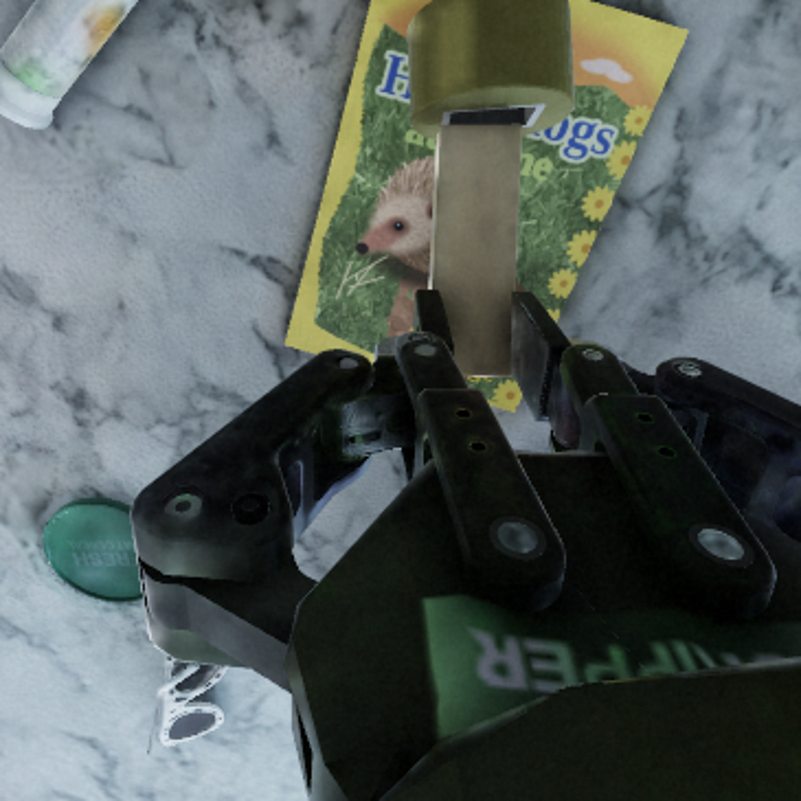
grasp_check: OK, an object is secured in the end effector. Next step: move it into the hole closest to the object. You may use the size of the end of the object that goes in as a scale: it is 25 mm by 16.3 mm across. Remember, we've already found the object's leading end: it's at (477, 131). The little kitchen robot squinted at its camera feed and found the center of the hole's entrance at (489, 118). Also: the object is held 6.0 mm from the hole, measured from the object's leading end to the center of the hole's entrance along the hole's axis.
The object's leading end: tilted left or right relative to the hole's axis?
Right
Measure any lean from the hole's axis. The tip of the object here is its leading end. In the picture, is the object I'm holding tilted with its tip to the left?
No
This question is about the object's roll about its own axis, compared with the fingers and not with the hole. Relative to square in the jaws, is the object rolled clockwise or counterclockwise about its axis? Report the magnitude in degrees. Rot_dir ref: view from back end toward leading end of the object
Counterclockwise, 3°
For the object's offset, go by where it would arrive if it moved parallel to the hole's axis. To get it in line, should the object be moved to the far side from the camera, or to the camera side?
To the far side from the camera, 6.8 mm.
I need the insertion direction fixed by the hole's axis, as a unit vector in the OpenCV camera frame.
[-0.03, -1.00, 0.06]
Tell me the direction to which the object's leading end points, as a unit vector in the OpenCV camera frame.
[0.03, -1.00, 0.05]
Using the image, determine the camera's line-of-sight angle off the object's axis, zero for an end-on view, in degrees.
72°
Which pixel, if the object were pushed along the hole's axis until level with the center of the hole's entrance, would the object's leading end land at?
(476, 113)
